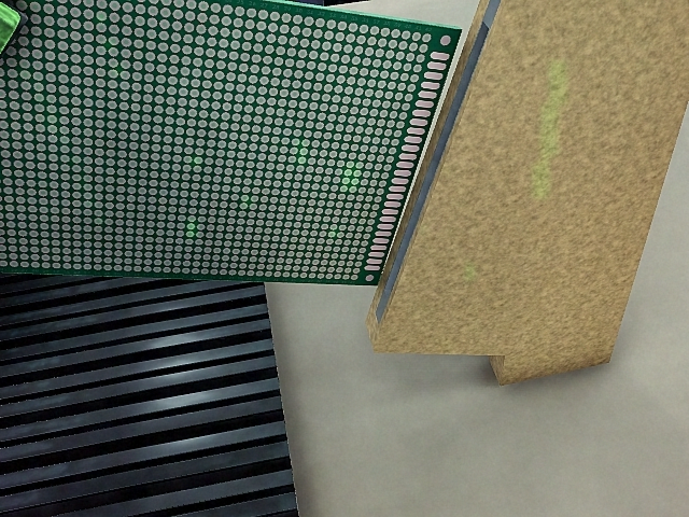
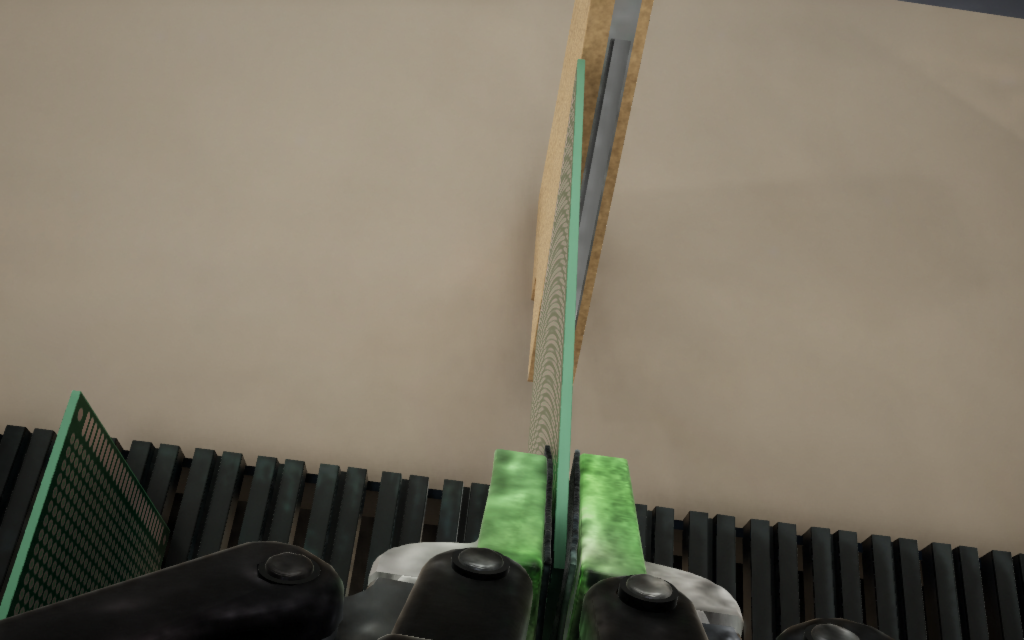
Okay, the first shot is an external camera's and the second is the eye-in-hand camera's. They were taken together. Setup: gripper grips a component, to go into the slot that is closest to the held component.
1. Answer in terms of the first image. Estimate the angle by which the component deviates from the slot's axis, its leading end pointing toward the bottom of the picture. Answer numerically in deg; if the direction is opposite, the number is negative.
-1

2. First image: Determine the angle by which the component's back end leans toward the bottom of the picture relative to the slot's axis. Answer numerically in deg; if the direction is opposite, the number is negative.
1

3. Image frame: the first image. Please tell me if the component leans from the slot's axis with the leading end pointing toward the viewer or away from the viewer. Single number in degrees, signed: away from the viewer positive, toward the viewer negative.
0

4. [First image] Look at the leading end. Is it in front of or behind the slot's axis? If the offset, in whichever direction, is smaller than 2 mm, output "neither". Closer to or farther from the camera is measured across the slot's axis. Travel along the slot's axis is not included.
behind

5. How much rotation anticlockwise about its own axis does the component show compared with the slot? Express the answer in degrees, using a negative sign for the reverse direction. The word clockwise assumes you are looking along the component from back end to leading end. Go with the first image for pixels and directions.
1

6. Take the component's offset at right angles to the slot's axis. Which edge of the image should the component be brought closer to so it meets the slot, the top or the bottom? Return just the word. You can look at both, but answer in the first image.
bottom

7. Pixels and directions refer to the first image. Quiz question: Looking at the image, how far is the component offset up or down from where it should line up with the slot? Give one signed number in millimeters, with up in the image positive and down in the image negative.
+1.1 mm
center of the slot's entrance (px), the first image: (429, 178)
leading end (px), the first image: (414, 172)
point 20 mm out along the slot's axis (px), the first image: (355, 171)
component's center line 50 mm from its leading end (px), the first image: (225, 156)
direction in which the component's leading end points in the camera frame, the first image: [0.96, 0.04, 0.29]
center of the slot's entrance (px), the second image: (589, 203)
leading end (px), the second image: (558, 214)
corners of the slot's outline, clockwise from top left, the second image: (610, 38), (631, 40), (572, 334), (556, 332)
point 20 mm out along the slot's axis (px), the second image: (587, 259)
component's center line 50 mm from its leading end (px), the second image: (548, 372)
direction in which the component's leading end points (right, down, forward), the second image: [0.07, -0.69, 0.72]
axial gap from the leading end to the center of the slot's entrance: 1.4 mm
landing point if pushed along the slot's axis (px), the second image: (558, 210)
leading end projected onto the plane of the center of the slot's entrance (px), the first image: (418, 172)

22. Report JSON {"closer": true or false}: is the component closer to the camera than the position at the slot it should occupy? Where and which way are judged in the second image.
{"closer": false}

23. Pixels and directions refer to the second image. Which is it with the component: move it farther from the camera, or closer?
Move it closer to the camera, 2.3 mm.

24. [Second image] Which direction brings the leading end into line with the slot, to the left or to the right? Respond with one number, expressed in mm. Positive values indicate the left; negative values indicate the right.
-7.0

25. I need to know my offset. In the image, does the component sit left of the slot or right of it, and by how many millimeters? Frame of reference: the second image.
Left of it, 7.0 mm
